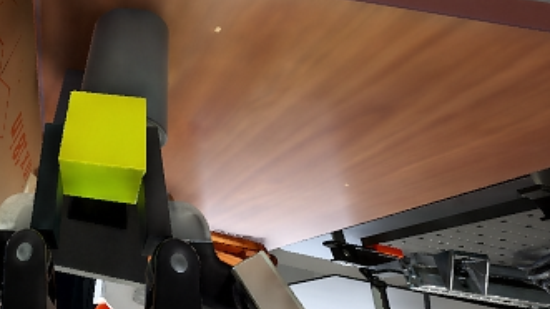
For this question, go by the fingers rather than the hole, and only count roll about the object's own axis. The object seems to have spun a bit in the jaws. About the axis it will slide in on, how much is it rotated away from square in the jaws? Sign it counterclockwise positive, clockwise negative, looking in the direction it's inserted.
-4.7°
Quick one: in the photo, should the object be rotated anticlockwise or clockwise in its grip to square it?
It should be rotated anticlockwise in its grip.
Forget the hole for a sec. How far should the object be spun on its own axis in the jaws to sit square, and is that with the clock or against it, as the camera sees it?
4.7 degrees against the clock
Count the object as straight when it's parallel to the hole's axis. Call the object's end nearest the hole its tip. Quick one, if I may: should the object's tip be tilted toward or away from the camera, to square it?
Away
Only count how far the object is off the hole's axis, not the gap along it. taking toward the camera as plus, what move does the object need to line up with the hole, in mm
-2.8 mm
